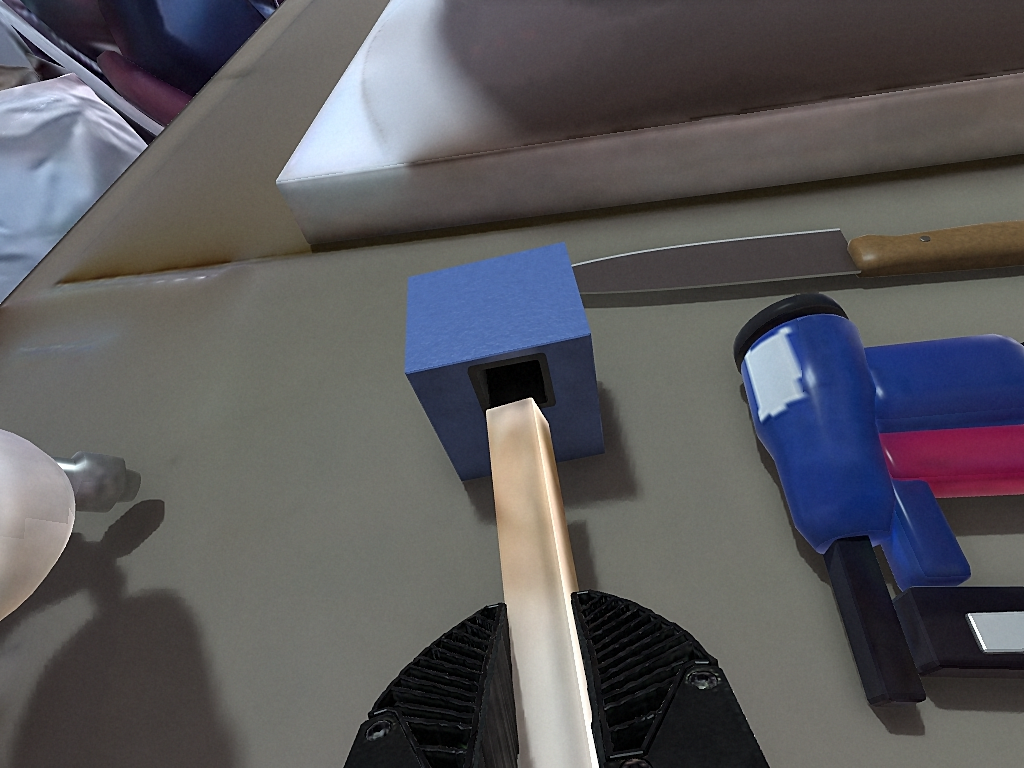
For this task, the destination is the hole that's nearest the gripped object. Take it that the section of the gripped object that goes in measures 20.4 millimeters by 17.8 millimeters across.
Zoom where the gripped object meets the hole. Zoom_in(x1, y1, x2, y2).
zoom_in(370, 300, 740, 670)
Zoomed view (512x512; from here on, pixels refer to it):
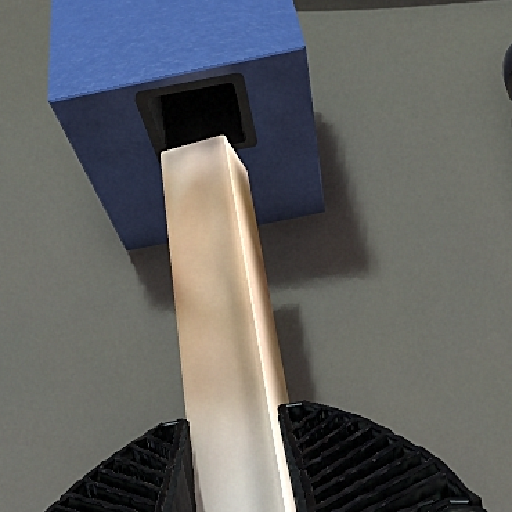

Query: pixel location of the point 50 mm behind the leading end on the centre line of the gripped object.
(230, 348)

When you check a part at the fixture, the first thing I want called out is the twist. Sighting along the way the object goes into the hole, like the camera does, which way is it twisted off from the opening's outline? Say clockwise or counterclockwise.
counterclockwise

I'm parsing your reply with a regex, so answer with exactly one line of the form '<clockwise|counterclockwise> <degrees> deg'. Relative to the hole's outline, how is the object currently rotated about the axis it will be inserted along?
counterclockwise 10 deg

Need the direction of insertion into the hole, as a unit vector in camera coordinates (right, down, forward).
[-0.10, -0.75, 0.66]

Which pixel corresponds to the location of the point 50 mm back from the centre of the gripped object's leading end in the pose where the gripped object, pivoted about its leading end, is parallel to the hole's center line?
(229, 340)

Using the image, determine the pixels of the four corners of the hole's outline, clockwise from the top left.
(145, 98), (233, 80), (247, 141), (167, 157)

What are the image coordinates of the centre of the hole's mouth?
(198, 120)

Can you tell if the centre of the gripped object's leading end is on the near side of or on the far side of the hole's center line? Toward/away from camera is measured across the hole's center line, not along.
Near side

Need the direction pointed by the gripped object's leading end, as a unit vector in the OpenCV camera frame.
[-0.11, -0.80, 0.59]

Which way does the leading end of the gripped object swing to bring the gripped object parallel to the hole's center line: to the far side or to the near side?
Far side

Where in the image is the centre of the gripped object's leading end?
(204, 159)

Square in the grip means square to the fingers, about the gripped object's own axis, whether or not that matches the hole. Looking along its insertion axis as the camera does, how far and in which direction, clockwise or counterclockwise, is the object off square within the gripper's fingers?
It's 11° counterclockwise off square in the fingers.

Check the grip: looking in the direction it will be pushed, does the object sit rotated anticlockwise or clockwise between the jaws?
It sits rotated anticlockwise between the jaws.

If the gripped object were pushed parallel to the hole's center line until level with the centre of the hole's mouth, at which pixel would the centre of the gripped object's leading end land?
(198, 118)

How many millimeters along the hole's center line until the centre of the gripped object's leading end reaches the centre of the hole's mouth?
14.3 mm

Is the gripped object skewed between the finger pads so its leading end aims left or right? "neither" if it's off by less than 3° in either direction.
neither

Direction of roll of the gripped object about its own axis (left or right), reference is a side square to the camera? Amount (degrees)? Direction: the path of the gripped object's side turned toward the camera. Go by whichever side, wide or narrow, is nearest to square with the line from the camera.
Left, 16°
